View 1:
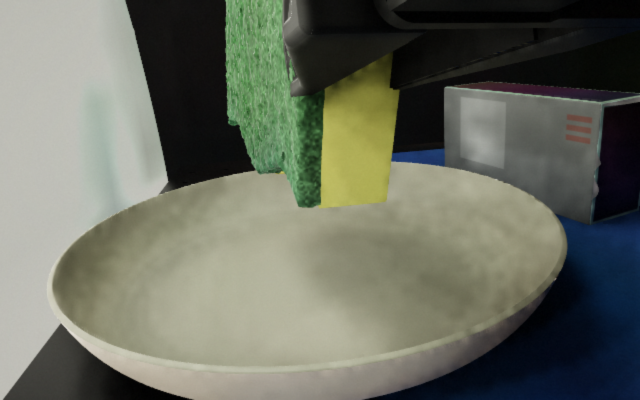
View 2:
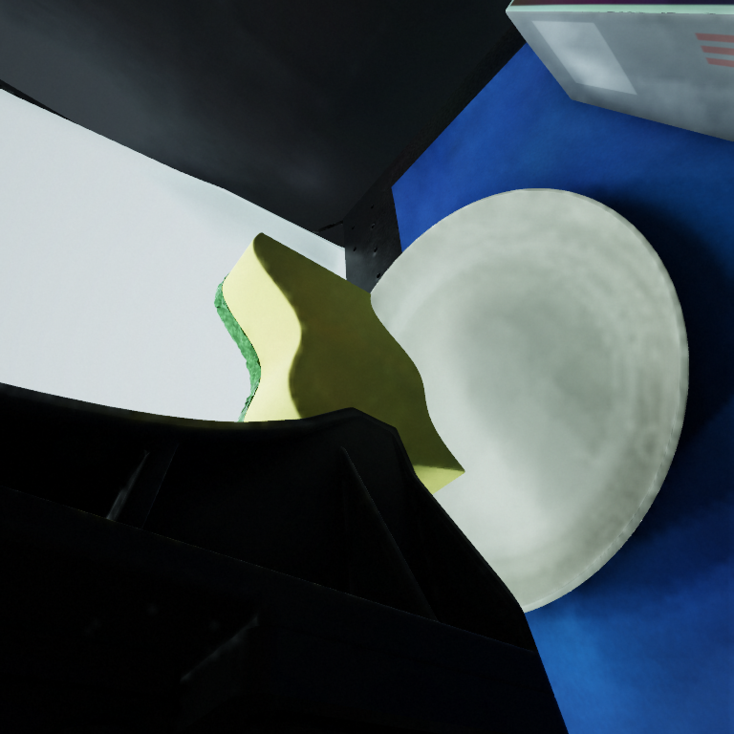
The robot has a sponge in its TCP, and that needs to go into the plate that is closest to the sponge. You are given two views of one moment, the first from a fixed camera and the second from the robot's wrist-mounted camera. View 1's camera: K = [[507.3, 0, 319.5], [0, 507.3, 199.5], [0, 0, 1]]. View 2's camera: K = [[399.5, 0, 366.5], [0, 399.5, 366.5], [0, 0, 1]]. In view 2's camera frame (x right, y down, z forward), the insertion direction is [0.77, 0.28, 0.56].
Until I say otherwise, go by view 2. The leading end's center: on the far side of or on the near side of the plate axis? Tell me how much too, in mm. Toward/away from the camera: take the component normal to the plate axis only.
near side, 3.0 mm

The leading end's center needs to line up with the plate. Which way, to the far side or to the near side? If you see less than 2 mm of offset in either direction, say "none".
far side

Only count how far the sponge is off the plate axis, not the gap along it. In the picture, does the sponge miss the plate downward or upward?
It misses downward in the picture.

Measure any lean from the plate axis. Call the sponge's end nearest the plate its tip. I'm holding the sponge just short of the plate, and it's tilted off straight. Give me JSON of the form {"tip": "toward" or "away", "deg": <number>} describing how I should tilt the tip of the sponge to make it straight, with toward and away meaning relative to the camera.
{"tip": "toward", "deg": 8}
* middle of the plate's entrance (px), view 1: (305, 222)
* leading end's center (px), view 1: (291, 169)
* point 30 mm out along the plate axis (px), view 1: (299, 153)
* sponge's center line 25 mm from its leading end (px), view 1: (292, 105)
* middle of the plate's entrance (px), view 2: (437, 382)
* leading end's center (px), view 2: (395, 388)
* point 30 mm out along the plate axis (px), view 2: (392, 364)
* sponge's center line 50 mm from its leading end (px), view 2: (306, 357)
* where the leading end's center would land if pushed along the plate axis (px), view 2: (434, 401)
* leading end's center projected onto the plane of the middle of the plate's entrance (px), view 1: (297, 231)
